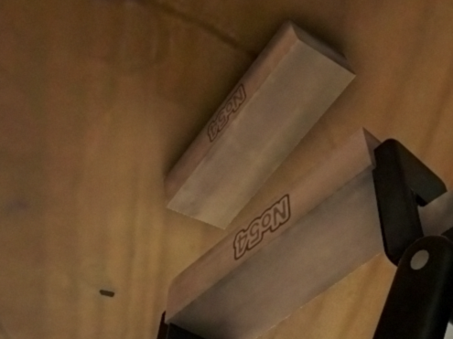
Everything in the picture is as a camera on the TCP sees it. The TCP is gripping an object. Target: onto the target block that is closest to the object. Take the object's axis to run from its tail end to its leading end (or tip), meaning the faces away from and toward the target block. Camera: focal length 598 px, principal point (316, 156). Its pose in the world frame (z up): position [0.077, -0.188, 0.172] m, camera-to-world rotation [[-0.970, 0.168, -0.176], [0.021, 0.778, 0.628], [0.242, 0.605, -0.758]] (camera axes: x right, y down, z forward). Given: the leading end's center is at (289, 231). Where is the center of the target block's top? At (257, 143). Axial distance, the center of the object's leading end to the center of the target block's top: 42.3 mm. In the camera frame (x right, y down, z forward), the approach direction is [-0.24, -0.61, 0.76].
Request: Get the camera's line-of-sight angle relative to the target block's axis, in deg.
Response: 38°

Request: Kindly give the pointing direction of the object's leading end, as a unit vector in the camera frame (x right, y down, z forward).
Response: [-0.09, -0.62, 0.78]

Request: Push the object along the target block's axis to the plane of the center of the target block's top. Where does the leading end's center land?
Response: (263, 142)

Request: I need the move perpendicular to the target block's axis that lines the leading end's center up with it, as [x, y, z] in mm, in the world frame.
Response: [1.9, 0.2, 0.0]

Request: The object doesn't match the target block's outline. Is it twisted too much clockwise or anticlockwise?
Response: clockwise

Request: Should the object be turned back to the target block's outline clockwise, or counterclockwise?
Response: counterclockwise

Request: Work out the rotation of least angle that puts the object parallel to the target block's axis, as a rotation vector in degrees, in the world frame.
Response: [0, -9, 0]

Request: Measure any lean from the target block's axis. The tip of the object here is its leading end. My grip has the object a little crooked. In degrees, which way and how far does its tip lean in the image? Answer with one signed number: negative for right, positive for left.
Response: -9°

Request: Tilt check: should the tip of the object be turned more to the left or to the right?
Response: left

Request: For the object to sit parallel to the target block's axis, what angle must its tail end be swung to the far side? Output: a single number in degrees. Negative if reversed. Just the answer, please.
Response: 2

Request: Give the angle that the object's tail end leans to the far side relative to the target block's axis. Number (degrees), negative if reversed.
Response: -2

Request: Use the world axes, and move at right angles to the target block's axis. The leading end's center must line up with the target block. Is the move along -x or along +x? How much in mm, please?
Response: +x, 2 mm
